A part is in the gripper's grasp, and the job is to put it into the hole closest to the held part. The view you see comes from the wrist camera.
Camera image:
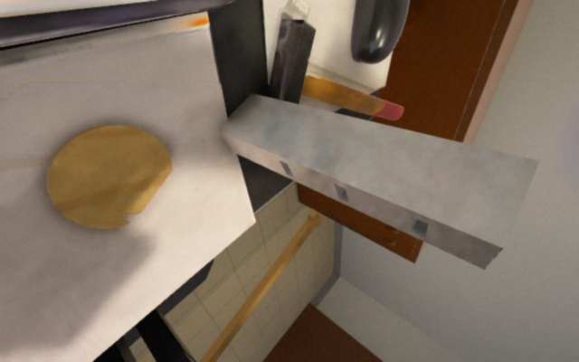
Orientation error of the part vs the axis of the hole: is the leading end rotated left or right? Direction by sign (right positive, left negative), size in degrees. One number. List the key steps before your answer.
Leading end at (318, 214)
50 mm back along its center line: (246, 311)
If it were straight, that would be at (247, 314)
The difference has a component of 2.8 px left
At about 2.54 px/mm, that's 2.8 / 2.54 = 1.1 mm
Its rear end leans asin(1.1 / 50) = 1° that way, so its leading end points right
Final answer: 1
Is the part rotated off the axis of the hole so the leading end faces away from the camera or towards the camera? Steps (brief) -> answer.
If it were straight, the part would be seen about 74° from end-on
It's seen about 78° from end-on
Its rear end leans 78 - 74 = 4° away from the camera, so its leading end points towards the camera
Final answer: Towards
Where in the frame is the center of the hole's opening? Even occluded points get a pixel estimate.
(341, 193)
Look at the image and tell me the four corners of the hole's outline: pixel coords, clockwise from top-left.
(333, 183), (344, 188), (349, 202), (338, 198)
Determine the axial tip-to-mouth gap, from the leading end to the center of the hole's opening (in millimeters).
15.4
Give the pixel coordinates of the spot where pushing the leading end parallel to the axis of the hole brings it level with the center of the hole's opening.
(336, 189)
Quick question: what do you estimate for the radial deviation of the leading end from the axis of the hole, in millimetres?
3.3
